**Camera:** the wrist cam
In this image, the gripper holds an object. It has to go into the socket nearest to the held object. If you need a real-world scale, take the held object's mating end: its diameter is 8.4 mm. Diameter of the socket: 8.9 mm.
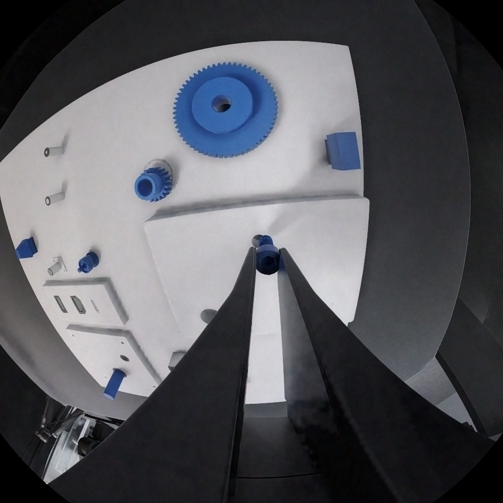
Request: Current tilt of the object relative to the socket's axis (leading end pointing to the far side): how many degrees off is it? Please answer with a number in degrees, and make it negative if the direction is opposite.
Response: 1
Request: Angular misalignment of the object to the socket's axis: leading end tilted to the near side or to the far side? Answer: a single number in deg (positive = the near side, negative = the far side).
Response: -1
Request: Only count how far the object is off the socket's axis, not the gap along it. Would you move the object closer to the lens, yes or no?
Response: No
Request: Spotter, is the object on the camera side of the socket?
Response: Yes
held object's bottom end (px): (265, 241)
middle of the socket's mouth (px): (259, 241)
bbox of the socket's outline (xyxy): [251, 234, 266, 248]
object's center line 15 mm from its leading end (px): (266, 251)
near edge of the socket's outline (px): (258, 234)
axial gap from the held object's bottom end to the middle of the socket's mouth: 9.0 mm
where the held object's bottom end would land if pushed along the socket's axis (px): (264, 236)
